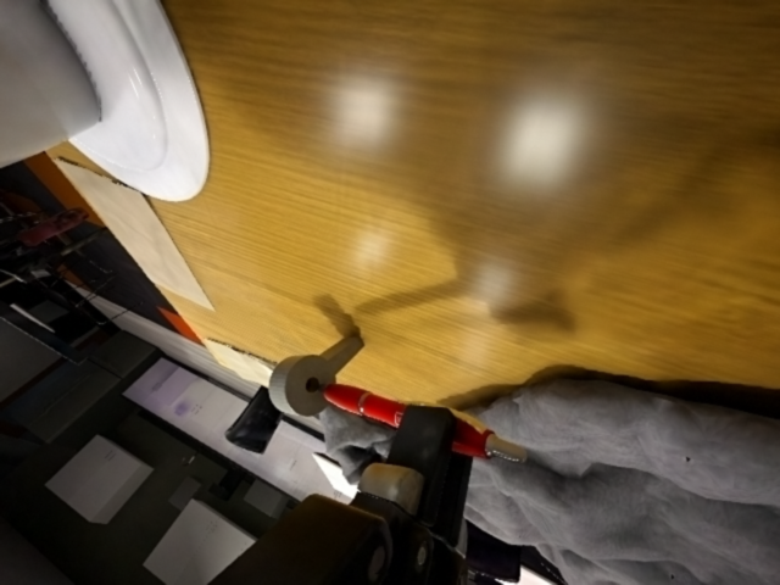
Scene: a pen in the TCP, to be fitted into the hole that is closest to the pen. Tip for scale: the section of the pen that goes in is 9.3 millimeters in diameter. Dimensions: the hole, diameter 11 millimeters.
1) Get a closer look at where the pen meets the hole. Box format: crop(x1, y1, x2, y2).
crop(270, 310, 400, 440)
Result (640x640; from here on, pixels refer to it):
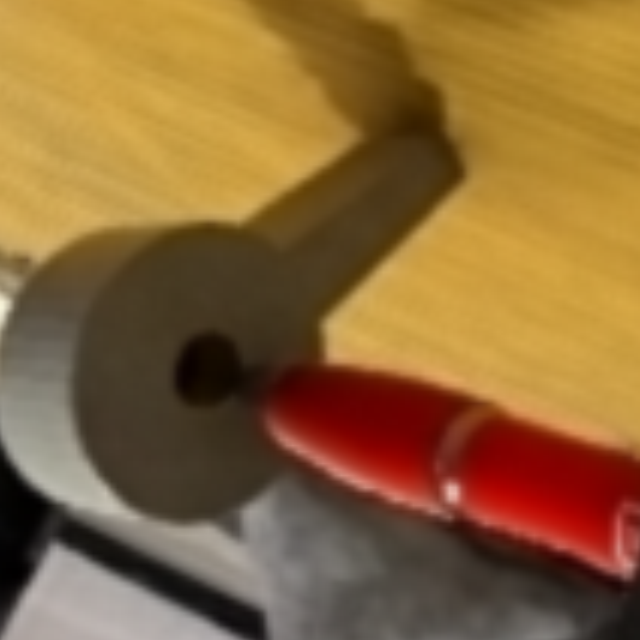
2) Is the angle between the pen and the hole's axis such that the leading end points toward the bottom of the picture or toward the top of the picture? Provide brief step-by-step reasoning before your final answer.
Leading end at (243, 383)
50 mm back along its center line: (469, 458)
If it were straight, that would be at (496, 407)
The difference has a component of 53.0 px toward the bottom of the picture
At about 9.38 px/mm, that's 53.0 / 9.38 = 5.7 mm
Its tail end leans asin(5.7 / 50) = 7° that way, so its leading end points toward the top of the picture
Answer: up
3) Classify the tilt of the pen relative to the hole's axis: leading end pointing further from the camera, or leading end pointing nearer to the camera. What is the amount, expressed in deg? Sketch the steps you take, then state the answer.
Leading end at (243, 383)
50 mm back along its center line: (469, 458)
If it were straight, that would be at (496, 407)
The difference has a component of 18.4 px nearer to the camera
At about 6.47 px/mm, that's 18.4 / 6.47 = 2.8 mm
Its tail end leans asin(2.8 / 50) = 3° that way, so its leading end points further from the camera
Answer: further, 3°
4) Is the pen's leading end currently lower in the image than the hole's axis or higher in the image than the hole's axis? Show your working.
Leading end at (243, 383), hole at (208, 370)
Gap along the axis ≈ 11.9 mm
Pushed straight in, it lands at (194, 379)
Its miss has a component of 9.9 px toward the bottom of the picture
Scale that way ≈ 7.38 px/mm
Offset = 9.9 / 7.38 = 1.3 mm
Answer: lower
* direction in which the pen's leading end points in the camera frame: [-0.68, 0.07, 0.73]
